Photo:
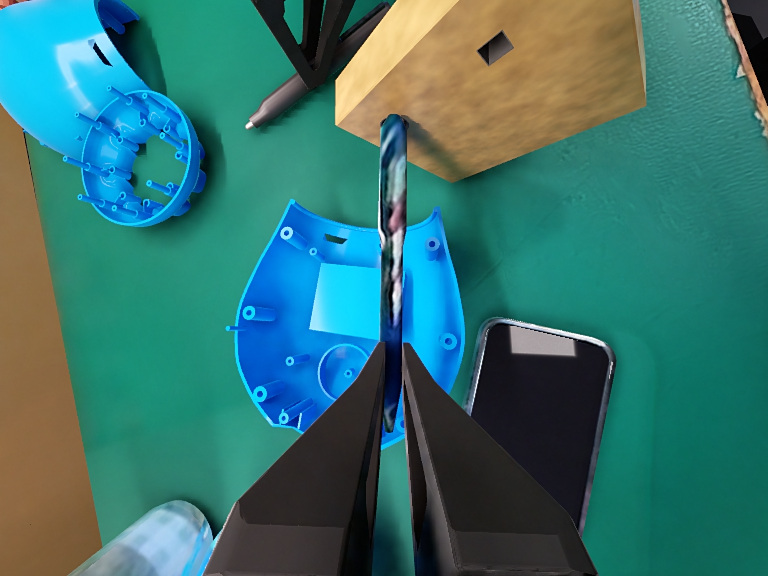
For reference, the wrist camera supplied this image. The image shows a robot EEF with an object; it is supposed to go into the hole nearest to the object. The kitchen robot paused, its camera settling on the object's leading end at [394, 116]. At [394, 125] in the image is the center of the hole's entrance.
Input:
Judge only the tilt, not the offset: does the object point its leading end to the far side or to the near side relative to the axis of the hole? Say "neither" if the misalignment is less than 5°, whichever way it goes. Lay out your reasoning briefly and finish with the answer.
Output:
If it were straight, the object would be seen about 54° from end-on
It's seen about 57° from end-on
Its tail end leans 57 - 54 = 3° to the far side, so its leading end points to the near side
Final answer: neither
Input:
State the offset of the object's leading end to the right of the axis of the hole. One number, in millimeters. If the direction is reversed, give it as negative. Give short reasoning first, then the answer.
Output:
Leading end at [394, 116], hole at [394, 125]
Gap along the axis ≈ 1.9 mm
Pushed straight in, it lands at [394, 112]
Its miss has a component of 0.5 px left
Scale that way ≈ 2.15 px/mm
Offset = 0.5 / 2.15 = 0.2 mm
Final answer: -0.2
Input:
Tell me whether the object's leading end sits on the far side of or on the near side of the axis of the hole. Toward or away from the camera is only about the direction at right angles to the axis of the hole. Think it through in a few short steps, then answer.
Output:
Leading end at [394, 116], hole at [394, 125]
Gap along the axis ≈ 1.9 mm
Pushed straight in, it lands at [394, 112]
Its miss has a component of 12.7 px to the near side
Scale that way ≈ 1.51 px/mm
Offset = 12.7 / 1.51 = 8.4 mm
Final answer: near side
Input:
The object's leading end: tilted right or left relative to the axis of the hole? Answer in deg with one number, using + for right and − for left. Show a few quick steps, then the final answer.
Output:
Leading end at [394, 116]
50 mm back along its center line: [392, 229]
If it were straight, that would be at [394, 227]
The difference has a component of 2.1 px left
At about 2.22 px/mm, that's 2.1 / 2.22 = 0.9 mm
Its tail end leans asin(0.9 / 50) = 1° that way, so its leading end points right
Final answer: 1
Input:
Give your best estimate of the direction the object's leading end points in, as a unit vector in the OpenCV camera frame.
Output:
[0.01, -1.00, -0.04]
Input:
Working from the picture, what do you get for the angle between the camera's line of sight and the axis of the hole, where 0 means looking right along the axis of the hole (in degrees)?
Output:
55
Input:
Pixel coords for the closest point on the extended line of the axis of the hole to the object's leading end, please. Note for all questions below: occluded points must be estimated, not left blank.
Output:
[394, 129]
